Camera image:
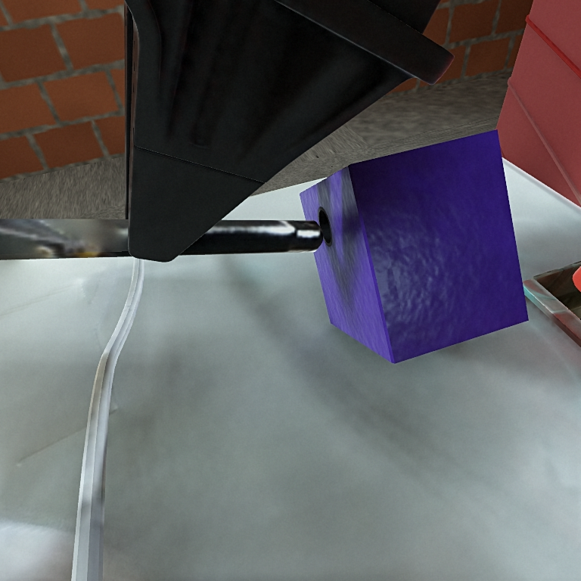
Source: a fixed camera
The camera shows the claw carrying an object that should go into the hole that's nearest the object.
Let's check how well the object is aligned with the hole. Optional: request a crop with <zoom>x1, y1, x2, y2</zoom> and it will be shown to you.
<zoom>220, 180, 370, 330</zoom>
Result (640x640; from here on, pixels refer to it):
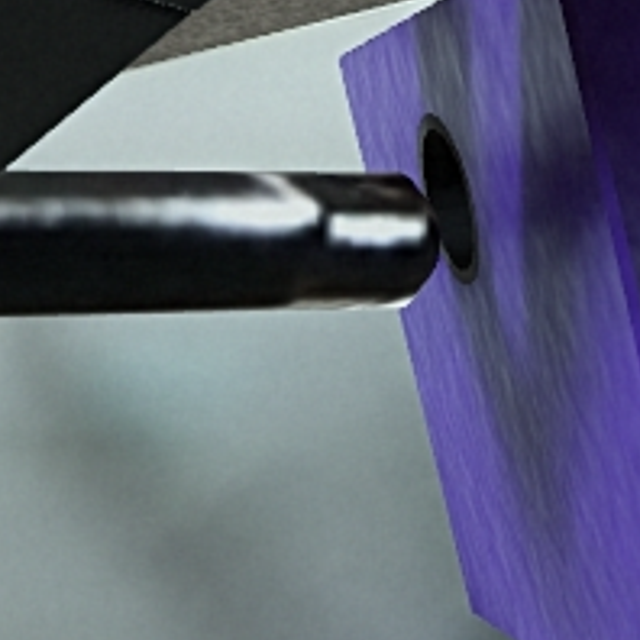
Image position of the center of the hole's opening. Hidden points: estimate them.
(447, 200)
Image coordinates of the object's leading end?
(422, 240)
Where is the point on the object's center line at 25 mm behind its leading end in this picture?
(95, 243)
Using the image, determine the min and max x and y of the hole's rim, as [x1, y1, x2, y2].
[422, 128, 473, 270]
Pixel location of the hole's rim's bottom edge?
(464, 271)
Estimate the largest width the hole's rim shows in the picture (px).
146 px
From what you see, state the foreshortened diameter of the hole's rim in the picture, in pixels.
40 px
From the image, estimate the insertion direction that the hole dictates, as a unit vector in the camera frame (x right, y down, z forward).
[0.95, -0.27, 0.16]
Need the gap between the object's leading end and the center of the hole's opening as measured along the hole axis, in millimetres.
3 mm
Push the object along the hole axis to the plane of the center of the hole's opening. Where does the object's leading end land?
(459, 230)
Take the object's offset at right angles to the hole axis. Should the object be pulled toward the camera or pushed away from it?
pushed
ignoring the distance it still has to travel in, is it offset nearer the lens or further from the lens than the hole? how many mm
nearer the lens, 1 mm
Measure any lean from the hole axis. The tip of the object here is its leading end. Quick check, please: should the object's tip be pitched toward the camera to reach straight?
Yes
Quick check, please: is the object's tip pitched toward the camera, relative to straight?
No
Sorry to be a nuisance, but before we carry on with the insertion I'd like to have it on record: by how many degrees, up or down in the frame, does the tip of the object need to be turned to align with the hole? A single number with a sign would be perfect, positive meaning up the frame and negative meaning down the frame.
+13°
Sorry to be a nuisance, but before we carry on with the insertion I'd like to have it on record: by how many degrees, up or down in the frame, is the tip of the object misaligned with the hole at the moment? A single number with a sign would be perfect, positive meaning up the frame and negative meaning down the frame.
-13°
